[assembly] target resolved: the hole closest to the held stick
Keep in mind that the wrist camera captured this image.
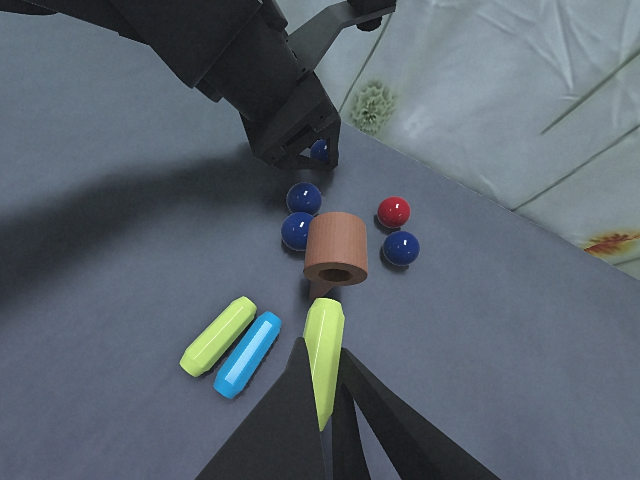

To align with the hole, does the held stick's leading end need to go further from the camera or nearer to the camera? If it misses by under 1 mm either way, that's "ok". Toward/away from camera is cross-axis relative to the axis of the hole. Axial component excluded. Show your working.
Leading end at (328, 301), hole at (335, 275)
Gap along the axis ≈ 16.0 mm
Pushed straight in, it lands at (329, 273)
Its miss has a component of 1.8 px nearer to the camera
Scale that way ≈ 0.65 px/mm
Offset = 1.8 / 0.65 = 2.8 mm
Final answer: further
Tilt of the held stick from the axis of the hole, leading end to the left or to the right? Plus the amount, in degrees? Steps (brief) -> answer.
Leading end at (328, 301)
30 mm back along its center line: (317, 366)
If it were straight, that would be at (324, 367)
The difference has a component of 7.5 px to the left
At about 2.18 px/mm, that's 7.5 / 2.18 = 3.4 mm
Its tail end leans asin(3.4 / 30) = 7° that way, so its leading end points to the right
Final answer: right, 7°
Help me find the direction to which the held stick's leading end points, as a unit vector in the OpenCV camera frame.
[0.19, -0.84, 0.50]
